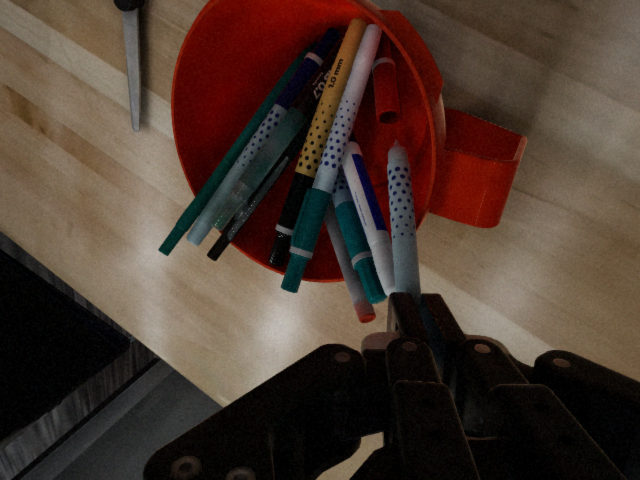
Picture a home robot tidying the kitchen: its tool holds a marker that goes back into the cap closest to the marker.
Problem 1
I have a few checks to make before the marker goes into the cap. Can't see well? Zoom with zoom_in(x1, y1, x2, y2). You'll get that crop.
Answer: zoom_in(340, 100, 460, 220)
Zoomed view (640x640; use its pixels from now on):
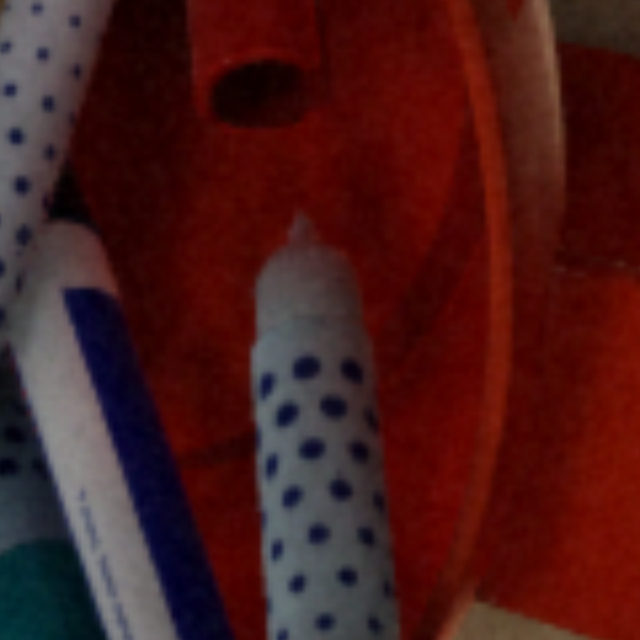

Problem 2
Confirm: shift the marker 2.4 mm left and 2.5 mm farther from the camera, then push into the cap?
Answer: Not yet. Tilt the marker's tail end 4° farther from the camera, pivoting on its leading end. Then make that move, and slide it straight in.
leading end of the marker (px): (301, 213)
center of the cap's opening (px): (261, 95)
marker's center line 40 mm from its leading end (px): (331, 608)
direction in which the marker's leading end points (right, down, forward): [0.02, -0.88, 0.48]

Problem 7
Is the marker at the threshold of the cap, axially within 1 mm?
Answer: no
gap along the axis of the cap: 15.5 mm
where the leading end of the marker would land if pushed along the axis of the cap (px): (286, 72)
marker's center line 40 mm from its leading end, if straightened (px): (344, 622)
